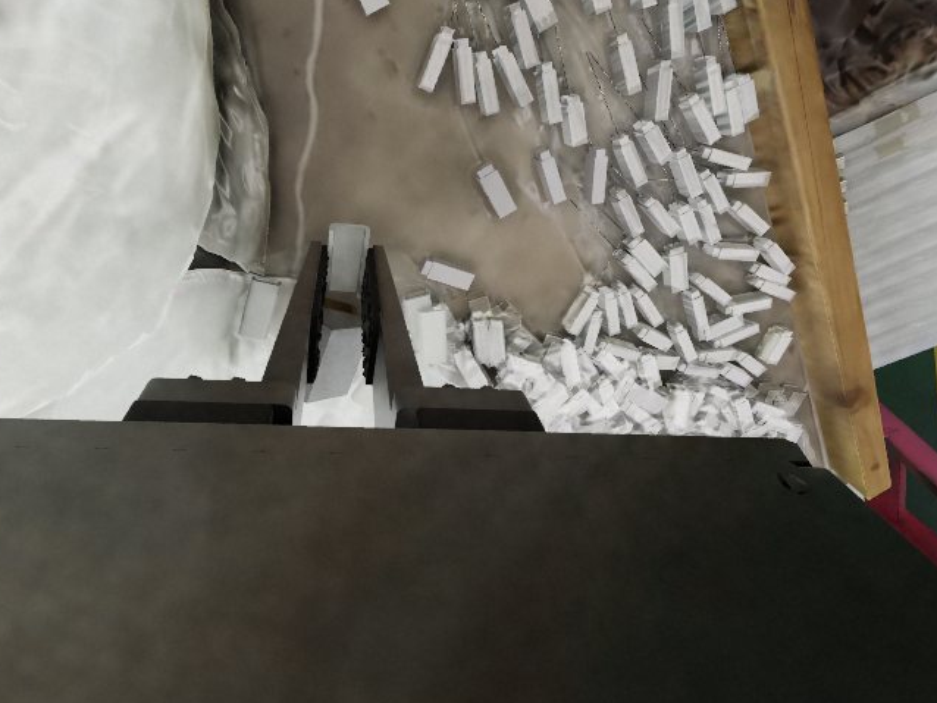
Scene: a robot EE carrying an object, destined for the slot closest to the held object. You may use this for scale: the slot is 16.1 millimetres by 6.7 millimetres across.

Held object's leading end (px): (342, 292)
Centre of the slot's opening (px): (332, 304)
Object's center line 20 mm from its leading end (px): (347, 253)
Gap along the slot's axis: 4.7 mm
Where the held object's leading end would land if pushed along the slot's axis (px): (339, 303)
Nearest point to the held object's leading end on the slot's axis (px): (336, 294)
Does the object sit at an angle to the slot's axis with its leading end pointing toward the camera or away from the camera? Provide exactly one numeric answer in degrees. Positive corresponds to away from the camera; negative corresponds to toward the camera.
17
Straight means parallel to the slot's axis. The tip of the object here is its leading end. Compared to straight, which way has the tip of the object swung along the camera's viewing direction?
Away from the camera
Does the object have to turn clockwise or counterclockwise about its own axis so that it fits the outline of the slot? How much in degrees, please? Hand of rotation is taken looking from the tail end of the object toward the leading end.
0 degrees
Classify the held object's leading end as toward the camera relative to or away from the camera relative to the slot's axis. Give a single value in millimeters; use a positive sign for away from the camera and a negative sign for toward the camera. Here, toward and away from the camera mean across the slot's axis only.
2.8
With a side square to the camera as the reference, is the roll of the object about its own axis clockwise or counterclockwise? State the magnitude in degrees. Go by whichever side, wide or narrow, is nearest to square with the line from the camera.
Counterclockwise, 2 degrees
